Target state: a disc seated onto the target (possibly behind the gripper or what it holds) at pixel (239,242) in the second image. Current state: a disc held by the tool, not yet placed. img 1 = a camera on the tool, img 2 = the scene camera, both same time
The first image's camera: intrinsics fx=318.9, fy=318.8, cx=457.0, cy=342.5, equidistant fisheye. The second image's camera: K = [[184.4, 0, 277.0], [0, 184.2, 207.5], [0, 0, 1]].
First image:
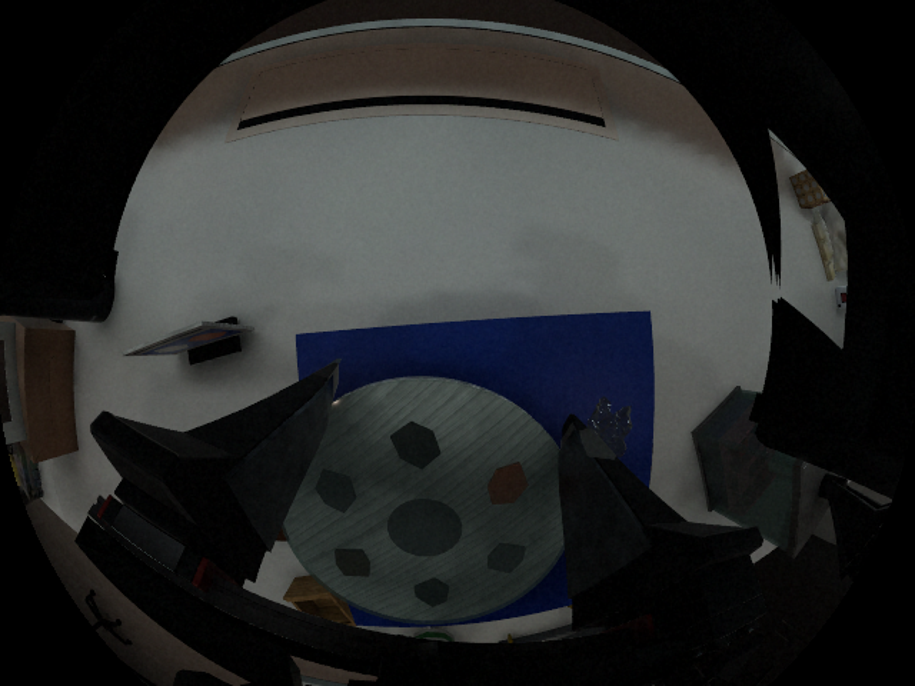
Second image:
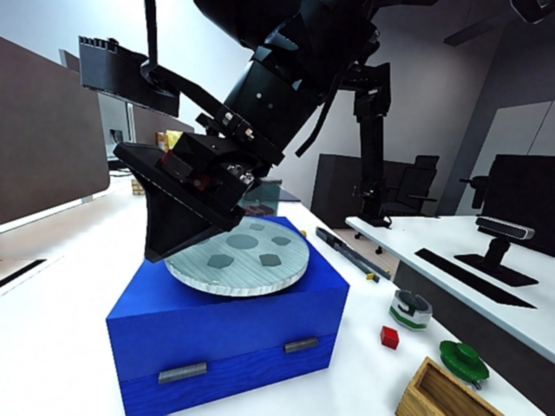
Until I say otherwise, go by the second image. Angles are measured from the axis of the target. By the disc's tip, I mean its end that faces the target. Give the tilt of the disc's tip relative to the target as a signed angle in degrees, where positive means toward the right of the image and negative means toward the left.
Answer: -3°

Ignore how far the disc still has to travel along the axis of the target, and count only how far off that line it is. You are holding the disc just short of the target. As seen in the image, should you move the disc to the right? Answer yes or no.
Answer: No

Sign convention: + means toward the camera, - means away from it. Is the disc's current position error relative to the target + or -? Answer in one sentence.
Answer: The error is +.

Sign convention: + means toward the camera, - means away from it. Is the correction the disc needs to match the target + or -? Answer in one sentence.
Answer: The correction is -.
